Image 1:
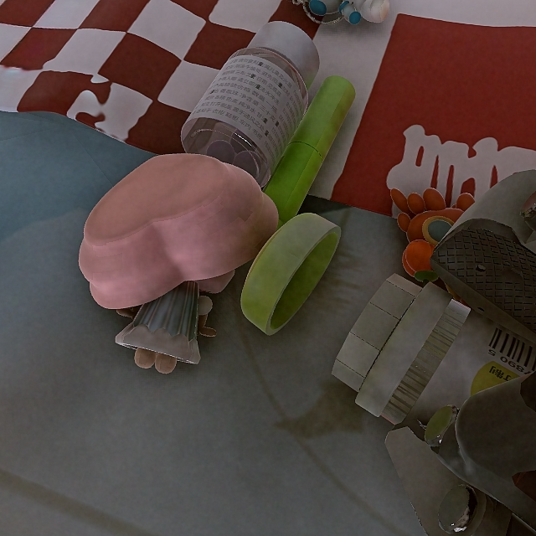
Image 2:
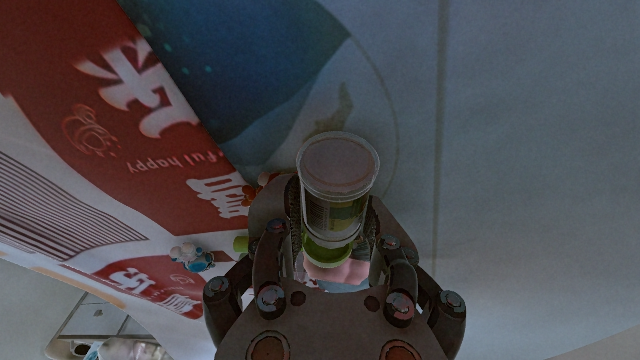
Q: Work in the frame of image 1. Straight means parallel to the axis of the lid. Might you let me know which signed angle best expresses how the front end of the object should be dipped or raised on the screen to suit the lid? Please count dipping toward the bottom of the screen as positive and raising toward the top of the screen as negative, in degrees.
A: -2°

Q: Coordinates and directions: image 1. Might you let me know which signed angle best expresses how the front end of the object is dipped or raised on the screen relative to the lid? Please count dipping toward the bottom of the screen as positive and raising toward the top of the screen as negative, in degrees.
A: +2°

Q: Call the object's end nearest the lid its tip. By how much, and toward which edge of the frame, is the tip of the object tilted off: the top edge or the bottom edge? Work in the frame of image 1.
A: 2° toward the bottom edge

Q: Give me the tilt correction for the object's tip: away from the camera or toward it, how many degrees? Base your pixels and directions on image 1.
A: Toward the camera, 5°

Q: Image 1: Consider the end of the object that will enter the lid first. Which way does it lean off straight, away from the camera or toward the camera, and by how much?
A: Away from the camera, 5°

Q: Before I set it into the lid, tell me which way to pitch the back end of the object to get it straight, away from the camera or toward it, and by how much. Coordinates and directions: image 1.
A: Away from the camera by 5°

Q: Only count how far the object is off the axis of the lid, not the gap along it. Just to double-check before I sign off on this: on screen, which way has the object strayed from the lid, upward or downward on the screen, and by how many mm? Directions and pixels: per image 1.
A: Downward, 0.8 mm

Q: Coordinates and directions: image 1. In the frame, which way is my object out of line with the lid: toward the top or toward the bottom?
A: bottom

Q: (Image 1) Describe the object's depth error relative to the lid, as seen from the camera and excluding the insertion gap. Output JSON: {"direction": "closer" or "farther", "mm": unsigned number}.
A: {"direction": "closer", "mm": 2.8}

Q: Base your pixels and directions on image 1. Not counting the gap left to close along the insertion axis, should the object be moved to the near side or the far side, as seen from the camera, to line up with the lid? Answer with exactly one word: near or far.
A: far
